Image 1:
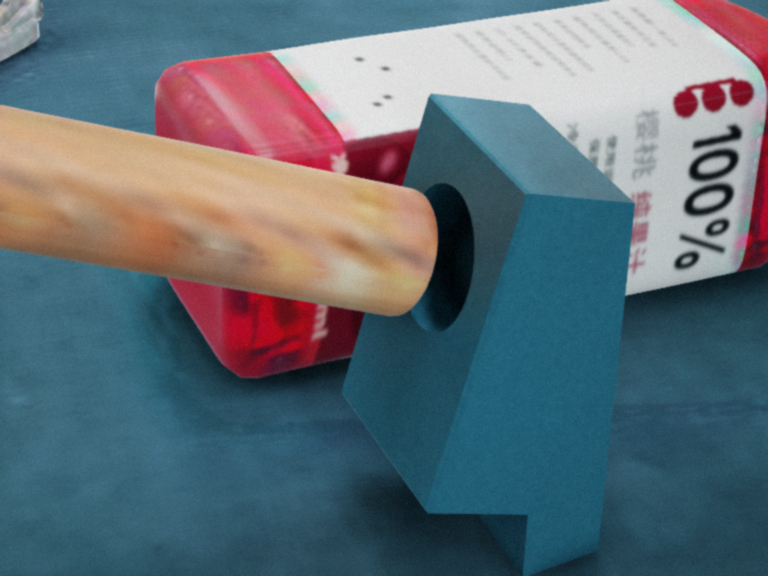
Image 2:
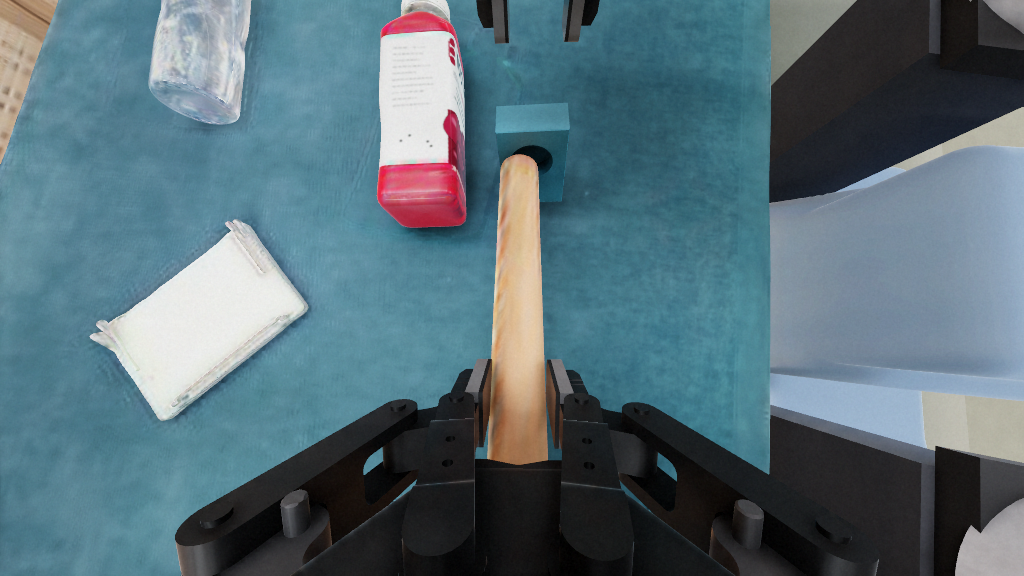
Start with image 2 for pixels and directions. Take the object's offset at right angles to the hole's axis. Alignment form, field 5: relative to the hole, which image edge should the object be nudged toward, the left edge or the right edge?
Right edge

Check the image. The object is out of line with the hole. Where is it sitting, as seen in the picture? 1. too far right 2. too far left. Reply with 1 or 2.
2

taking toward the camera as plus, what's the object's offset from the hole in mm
-3.7 mm

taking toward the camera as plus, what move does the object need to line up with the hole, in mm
+3.7 mm

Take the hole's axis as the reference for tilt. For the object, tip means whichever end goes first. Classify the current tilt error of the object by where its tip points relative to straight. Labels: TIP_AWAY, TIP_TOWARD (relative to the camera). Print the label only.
TIP_AWAY

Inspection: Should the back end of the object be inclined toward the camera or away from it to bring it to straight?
The back end should be inclined 6° away from the camera.
